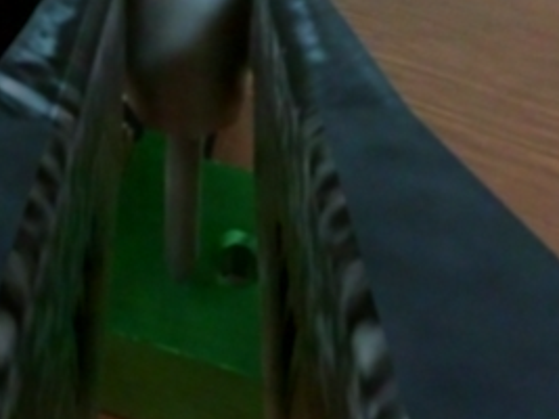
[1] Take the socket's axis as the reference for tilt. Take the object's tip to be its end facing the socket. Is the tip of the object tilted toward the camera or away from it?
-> toward

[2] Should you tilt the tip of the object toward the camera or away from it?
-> away

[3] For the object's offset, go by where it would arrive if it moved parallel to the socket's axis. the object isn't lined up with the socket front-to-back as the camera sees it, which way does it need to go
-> back, away from the camera

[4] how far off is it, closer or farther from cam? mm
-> closer, 4 mm

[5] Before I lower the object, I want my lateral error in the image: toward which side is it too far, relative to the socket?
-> The left.

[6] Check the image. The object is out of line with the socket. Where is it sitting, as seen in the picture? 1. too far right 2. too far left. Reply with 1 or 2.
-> 2
